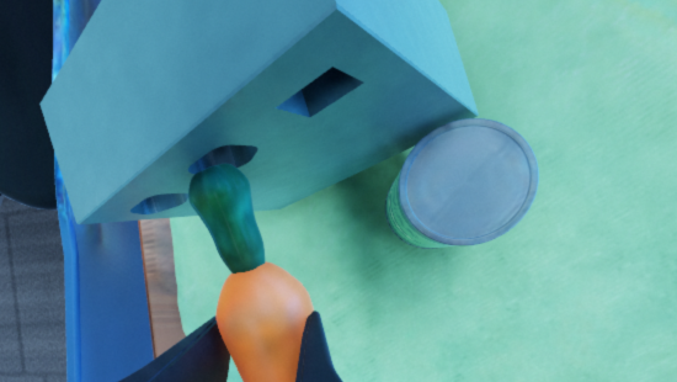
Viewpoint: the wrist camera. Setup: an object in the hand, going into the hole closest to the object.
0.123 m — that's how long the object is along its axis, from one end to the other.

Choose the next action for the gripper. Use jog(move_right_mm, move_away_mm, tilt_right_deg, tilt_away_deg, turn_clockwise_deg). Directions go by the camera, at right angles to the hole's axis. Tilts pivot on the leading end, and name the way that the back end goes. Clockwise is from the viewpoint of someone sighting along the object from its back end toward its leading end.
jog(4.3, 2.6, -3, -12, 0)

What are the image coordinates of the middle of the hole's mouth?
(223, 160)

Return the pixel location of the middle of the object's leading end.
(209, 168)

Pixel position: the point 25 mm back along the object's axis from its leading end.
(241, 251)

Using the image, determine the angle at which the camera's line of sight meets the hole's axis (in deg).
71 degrees

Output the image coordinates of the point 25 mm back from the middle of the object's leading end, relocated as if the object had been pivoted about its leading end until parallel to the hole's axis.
(236, 253)

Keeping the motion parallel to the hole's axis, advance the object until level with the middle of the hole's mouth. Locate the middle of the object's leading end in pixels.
(208, 162)
